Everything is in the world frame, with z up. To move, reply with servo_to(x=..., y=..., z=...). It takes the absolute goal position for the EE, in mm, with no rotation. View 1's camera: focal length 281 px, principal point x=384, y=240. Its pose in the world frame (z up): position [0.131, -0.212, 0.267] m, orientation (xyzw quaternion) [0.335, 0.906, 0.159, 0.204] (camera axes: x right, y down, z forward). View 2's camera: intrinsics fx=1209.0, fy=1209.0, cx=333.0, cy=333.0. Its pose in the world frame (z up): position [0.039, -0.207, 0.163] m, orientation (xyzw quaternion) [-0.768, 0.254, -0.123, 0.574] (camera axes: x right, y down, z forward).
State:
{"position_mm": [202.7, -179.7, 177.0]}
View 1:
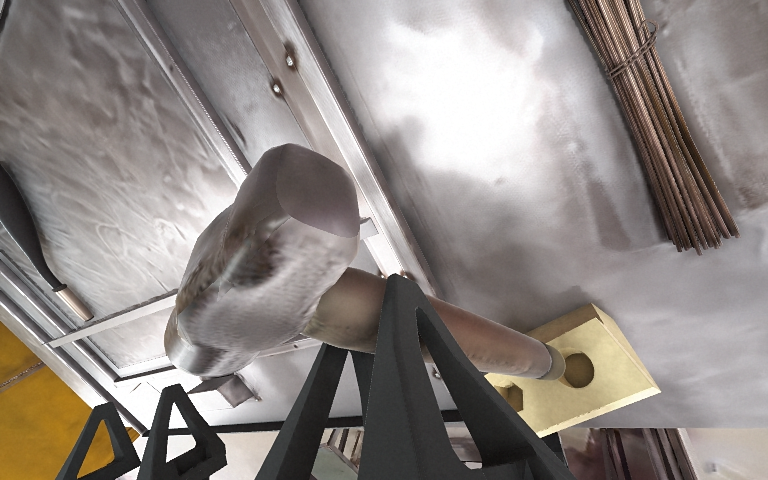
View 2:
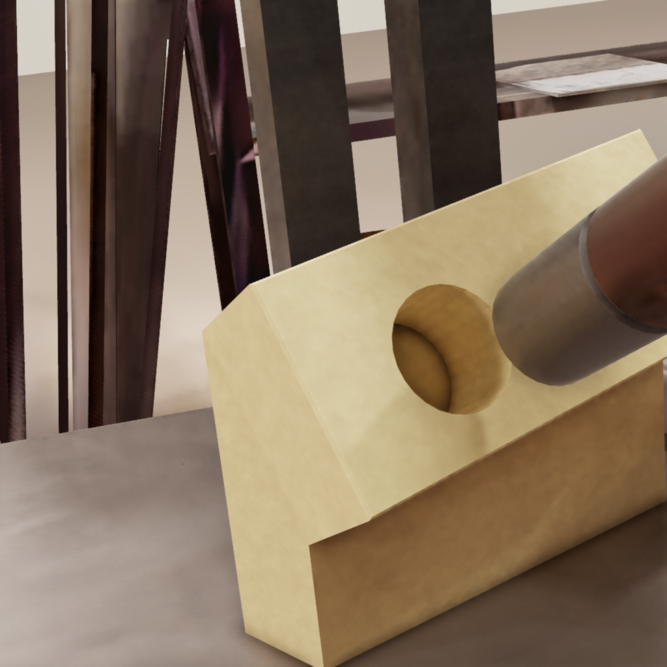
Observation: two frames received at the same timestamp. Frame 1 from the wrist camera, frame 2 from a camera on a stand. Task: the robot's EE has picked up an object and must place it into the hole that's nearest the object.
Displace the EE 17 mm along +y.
servo_to(x=202.7, y=-162.7, z=177.0)
